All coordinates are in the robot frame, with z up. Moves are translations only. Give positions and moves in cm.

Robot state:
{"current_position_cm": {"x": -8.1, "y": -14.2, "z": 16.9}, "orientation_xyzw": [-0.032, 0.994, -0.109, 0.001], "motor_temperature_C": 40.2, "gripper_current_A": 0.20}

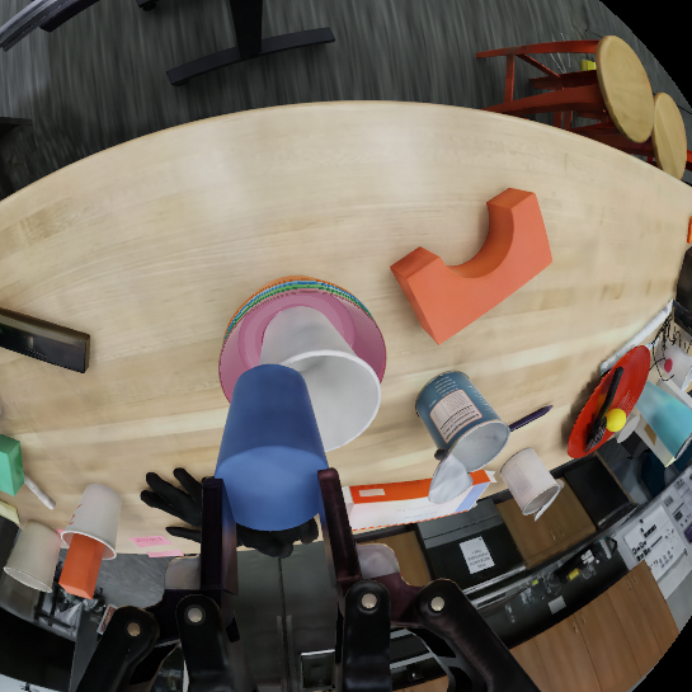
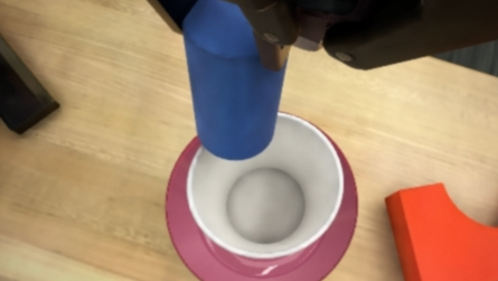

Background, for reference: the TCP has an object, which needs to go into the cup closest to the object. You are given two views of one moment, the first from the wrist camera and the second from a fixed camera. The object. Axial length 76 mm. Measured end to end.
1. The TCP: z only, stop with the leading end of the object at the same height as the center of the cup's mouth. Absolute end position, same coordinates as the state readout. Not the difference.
{"x": -8.1, "y": -14.2, "z": 16.3}
